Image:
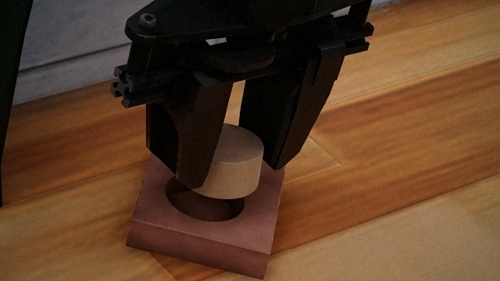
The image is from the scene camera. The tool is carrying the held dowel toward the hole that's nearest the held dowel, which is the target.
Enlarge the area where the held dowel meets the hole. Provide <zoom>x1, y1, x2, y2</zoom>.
<zoom>110, 80, 300, 270</zoom>
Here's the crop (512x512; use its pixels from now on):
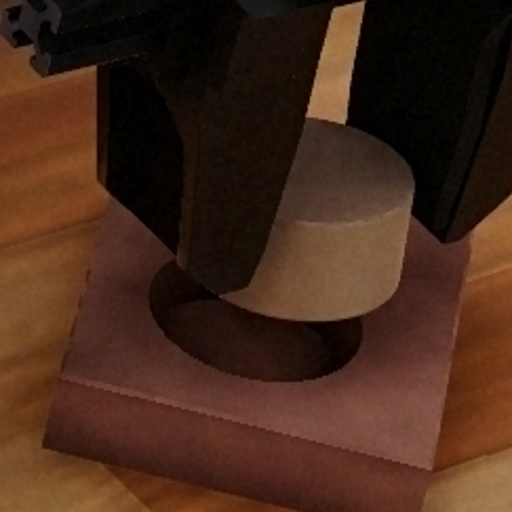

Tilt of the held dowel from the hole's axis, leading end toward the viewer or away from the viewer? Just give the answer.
Toward

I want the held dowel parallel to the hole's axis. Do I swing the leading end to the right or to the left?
Left

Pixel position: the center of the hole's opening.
(255,313)

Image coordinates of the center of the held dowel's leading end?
(292,266)

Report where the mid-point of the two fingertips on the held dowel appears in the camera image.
(297,225)

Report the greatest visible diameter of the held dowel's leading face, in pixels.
214

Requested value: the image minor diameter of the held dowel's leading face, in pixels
108

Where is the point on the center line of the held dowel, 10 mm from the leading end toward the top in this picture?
(303,198)

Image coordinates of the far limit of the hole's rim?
(272,252)

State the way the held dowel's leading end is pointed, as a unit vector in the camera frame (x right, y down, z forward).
[-0.14, 0.86, 0.49]

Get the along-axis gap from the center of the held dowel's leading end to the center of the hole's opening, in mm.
8

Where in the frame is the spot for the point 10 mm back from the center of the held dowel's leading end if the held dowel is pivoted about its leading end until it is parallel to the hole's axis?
(309,203)
